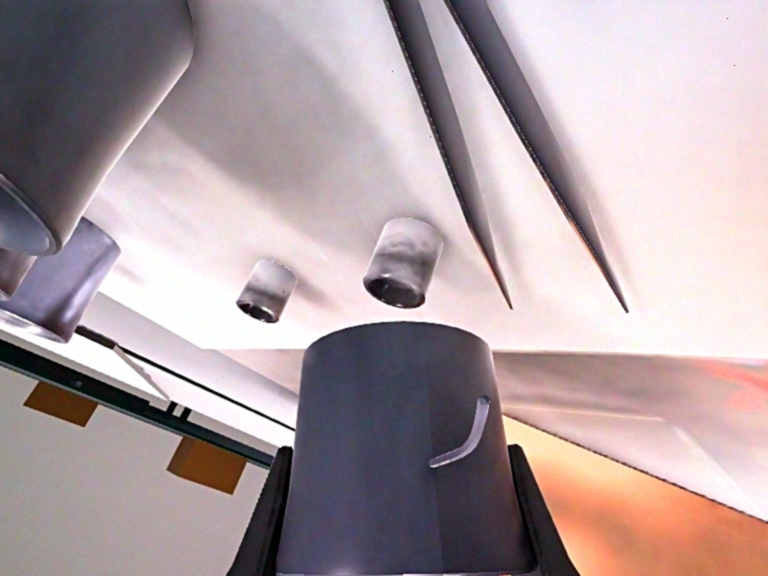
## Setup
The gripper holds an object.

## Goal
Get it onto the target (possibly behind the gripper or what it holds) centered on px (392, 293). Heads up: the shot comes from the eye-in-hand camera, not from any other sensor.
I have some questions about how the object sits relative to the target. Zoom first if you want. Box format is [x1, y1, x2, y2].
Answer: [150, 126, 600, 576]
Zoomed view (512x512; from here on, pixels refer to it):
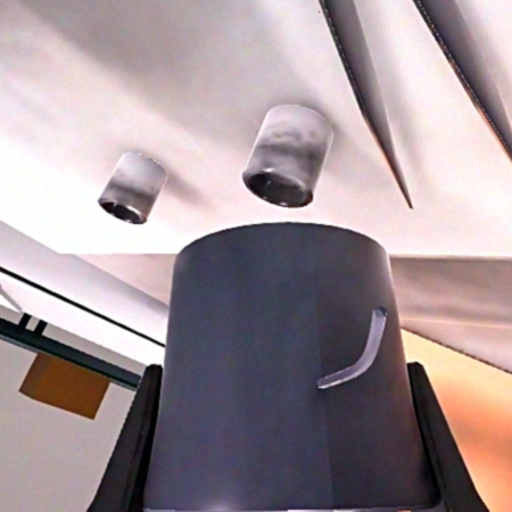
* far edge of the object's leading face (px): (269, 300)
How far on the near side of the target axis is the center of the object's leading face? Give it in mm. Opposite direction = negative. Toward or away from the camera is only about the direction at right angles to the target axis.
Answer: -12.0
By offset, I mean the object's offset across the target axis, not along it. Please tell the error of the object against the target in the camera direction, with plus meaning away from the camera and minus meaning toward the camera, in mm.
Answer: +12.0 mm
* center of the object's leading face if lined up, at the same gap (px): (257, 242)
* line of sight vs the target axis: 64°
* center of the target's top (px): (276, 190)
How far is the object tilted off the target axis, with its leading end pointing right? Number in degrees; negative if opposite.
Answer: -19
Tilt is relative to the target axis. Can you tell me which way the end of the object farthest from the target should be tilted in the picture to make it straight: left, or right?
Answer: Left
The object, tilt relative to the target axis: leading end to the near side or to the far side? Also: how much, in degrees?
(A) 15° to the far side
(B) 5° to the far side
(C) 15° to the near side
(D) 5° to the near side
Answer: B
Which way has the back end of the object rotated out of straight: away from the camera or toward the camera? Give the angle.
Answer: Toward the camera, 5°
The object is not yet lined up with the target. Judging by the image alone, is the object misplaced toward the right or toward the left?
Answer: Toward the right
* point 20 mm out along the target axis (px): (248, 266)
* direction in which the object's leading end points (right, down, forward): [-0.02, -0.87, 0.50]
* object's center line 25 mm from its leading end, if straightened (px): (247, 369)
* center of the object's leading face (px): (281, 268)
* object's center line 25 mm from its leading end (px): (284, 374)
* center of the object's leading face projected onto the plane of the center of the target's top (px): (297, 218)
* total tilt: 20°
